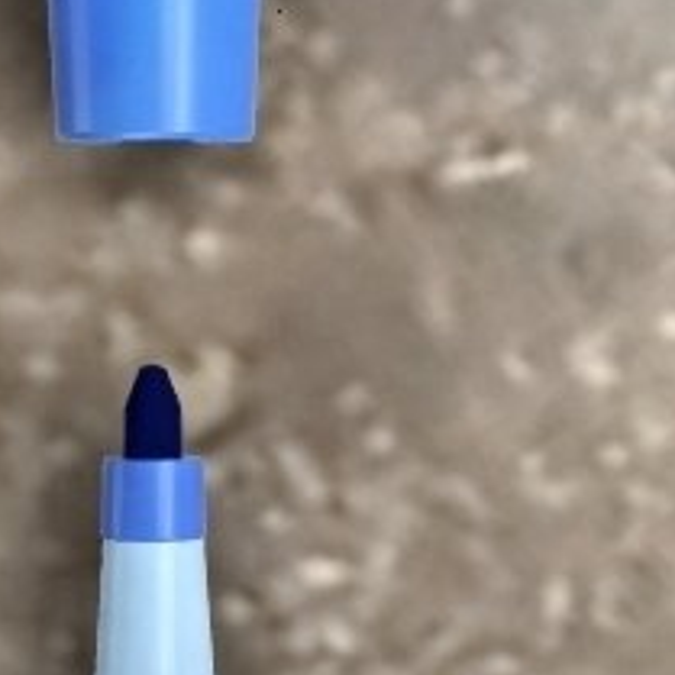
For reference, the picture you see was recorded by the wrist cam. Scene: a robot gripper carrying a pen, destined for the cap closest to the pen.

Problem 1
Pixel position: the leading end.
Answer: (152, 363)
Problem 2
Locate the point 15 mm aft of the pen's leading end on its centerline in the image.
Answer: (153, 561)
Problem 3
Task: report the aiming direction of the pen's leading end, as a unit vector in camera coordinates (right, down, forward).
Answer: [0.00, -0.99, -0.13]
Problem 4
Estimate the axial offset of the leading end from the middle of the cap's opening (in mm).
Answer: 16.3
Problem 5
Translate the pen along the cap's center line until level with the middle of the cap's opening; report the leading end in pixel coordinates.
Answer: (150, 141)
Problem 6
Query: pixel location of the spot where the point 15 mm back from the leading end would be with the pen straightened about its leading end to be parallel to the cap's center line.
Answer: (154, 558)
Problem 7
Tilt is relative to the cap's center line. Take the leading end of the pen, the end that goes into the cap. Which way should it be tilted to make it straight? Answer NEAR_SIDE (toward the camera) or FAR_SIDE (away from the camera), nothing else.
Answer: NEAR_SIDE
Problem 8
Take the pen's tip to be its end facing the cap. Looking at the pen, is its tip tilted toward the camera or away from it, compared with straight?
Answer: away
